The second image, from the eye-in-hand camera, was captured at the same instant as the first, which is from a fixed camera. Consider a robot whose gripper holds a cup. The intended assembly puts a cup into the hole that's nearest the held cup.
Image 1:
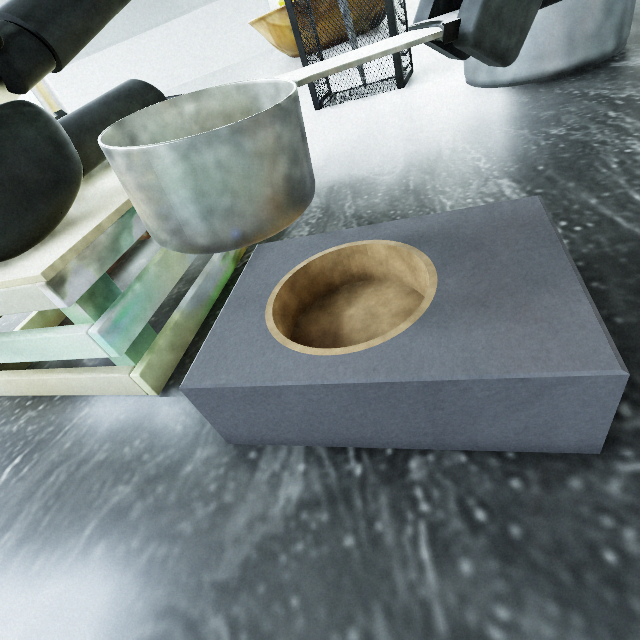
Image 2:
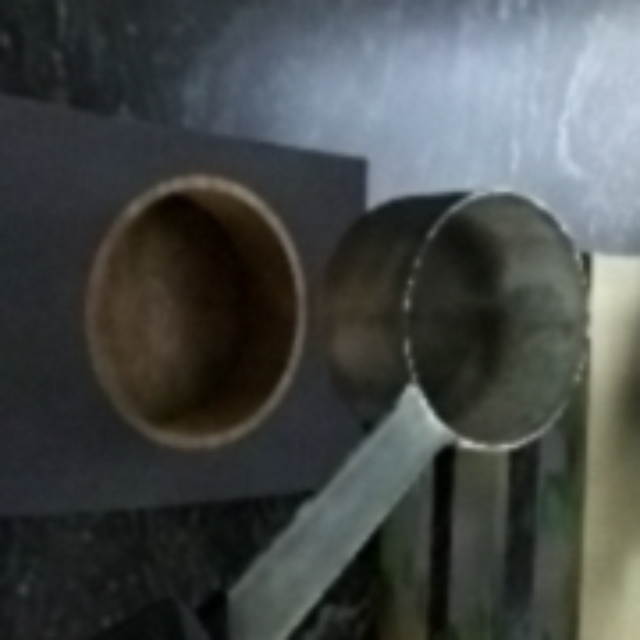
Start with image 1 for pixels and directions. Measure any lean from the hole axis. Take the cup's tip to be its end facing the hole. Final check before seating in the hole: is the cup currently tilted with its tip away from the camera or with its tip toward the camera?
It is tilted with its tip 3° away from the camera.

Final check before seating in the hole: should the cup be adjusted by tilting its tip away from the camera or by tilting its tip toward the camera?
It should be adjusted by tilting its tip 3° toward the camera.

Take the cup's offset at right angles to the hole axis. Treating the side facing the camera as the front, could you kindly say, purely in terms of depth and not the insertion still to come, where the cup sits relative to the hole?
Behind it

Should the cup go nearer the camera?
Yes

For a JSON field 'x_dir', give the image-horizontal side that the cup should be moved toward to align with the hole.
right

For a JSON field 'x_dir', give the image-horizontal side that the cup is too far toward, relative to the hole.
left
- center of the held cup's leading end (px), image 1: (236, 211)
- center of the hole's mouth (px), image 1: (346, 289)
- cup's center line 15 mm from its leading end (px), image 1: (214, 151)
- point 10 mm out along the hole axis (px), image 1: (337, 260)
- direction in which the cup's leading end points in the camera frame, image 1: [0.18, 0.72, 0.68]
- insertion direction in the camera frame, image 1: [0.29, 0.72, 0.63]
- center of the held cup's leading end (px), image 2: (406, 316)
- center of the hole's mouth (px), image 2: (204, 313)
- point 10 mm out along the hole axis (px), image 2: (239, 316)
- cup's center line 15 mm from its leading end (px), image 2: (465, 318)
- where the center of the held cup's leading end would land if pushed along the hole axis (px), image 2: (292, 309)
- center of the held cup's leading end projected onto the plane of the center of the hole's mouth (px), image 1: (278, 299)
